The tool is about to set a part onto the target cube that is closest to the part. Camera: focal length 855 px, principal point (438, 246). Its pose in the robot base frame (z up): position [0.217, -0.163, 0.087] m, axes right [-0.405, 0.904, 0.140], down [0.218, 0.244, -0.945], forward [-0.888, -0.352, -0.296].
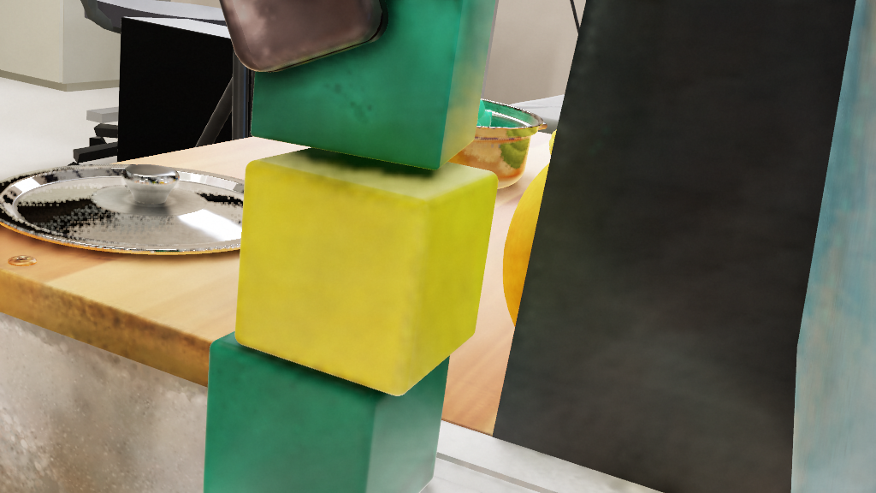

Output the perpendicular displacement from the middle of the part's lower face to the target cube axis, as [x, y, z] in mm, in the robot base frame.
[8.1, 6.3, 0.0]
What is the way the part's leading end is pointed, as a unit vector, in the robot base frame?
[0.00, 0.00, -1.00]
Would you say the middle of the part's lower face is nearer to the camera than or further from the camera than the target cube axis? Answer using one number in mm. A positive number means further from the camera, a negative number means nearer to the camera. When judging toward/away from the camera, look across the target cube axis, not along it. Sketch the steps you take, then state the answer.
Leading end at (370, 139), target cube at (380, 164)
Gap along the axis ≈ 1.7 mm
Pushed straight on, it lands at (369, 150)
Its miss has a component of 13.2 px further from the camera
Scale that way ≈ 1.31 px/mm
Offset = 13.2 / 1.31 = 10.1 mm
Answer: 10.1
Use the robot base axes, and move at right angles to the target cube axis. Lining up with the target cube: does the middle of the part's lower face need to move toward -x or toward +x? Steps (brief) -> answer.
Move to the right ≈ 2.0 mm, along [-0.45, 0.89, 0.00]
Move further from the camera ≈ -10.1 mm, along [-0.89, -0.45, 0.00]
x: 2.0 × -0.45 + -10.1 × -0.89 = 8.1 mm
Answer: +x
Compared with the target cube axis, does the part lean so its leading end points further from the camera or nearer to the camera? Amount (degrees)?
0 degrees
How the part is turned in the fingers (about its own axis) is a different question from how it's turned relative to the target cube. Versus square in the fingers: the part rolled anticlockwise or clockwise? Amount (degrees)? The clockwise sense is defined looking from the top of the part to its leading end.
anticlockwise, 7 degrees
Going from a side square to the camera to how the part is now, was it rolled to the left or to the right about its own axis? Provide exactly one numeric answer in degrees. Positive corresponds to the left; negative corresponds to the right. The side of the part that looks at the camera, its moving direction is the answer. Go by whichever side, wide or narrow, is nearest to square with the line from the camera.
16
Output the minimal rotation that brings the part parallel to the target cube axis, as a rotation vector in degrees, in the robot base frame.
[0, 0, 0]
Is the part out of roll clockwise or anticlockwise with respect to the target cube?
anticlockwise
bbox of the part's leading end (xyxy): [248, 114, 474, 171]
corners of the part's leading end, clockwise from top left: (248, 136), (317, 114), (474, 141), (437, 171)
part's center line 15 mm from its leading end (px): (381, 45)
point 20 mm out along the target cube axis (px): (396, 30)
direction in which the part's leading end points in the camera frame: [-0.14, 0.95, 0.30]
